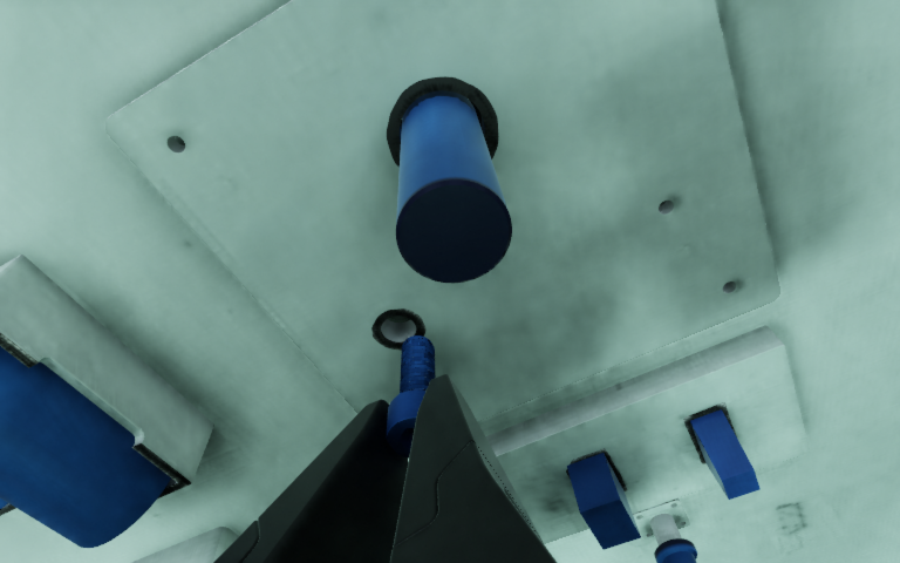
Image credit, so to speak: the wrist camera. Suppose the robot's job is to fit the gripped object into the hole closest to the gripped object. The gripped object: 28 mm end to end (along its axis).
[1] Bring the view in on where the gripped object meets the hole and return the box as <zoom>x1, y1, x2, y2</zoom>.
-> <zoom>330, 260, 500, 430</zoom>
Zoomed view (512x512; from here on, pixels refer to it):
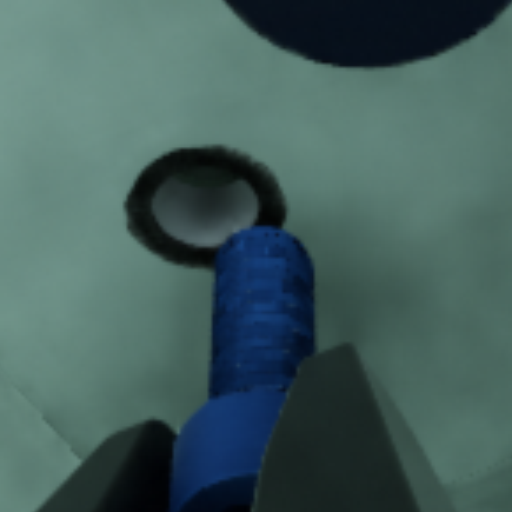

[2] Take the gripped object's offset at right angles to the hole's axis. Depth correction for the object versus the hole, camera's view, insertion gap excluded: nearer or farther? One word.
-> nearer

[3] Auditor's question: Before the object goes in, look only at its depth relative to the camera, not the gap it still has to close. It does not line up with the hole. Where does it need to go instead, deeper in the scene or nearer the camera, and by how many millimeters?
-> Nearer the camera, 2 mm
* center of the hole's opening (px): [205, 210]
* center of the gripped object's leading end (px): [264, 264]
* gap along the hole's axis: 5 mm
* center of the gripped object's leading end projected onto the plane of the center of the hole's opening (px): [263, 228]
